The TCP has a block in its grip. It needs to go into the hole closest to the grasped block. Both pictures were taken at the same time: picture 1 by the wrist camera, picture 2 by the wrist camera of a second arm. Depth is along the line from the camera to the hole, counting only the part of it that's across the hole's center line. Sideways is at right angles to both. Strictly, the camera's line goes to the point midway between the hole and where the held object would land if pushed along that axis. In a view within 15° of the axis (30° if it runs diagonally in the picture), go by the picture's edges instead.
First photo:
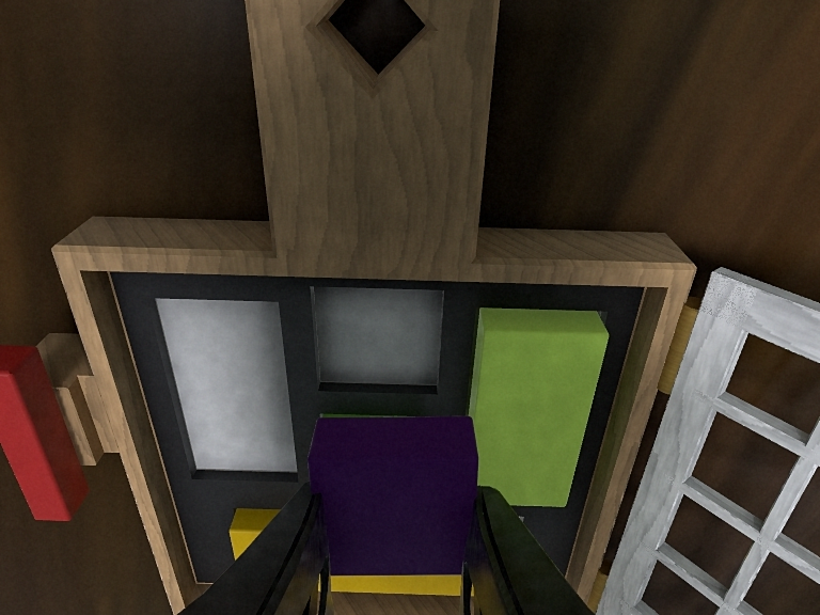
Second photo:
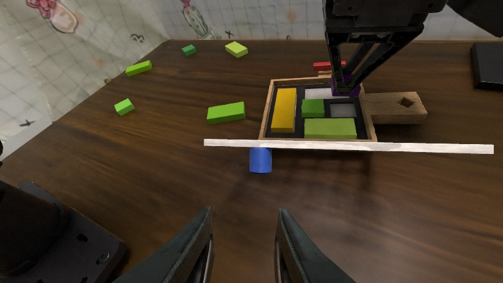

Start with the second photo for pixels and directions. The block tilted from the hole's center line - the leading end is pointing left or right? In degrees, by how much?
left, 4.9 degrees
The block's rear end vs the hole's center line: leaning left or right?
right
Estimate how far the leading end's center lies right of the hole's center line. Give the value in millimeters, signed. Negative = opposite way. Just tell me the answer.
-4
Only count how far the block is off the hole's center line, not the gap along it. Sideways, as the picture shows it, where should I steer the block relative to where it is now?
Further right
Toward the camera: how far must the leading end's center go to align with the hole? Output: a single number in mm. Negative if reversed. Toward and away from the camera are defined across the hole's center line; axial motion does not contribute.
-7
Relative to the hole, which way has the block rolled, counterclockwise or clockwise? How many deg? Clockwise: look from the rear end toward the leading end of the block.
counterclockwise, 2.2 degrees
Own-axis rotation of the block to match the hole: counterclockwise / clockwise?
clockwise
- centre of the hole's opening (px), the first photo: (377, 343)
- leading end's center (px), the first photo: (396, 474)
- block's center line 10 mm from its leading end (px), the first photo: (395, 516)
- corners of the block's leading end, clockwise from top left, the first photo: (316, 415), (472, 414), (467, 527), (328, 528)
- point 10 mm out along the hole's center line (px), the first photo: (374, 369)
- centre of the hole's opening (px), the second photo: (342, 109)
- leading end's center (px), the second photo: (343, 89)
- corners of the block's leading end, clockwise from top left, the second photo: (329, 82), (353, 82), (358, 96), (332, 96)
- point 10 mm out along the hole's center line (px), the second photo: (343, 103)
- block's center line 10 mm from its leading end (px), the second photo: (345, 81)
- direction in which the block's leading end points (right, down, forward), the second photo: [0.11, 0.63, 0.77]
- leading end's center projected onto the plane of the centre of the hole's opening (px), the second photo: (339, 112)
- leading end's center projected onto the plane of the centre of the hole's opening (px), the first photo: (401, 360)
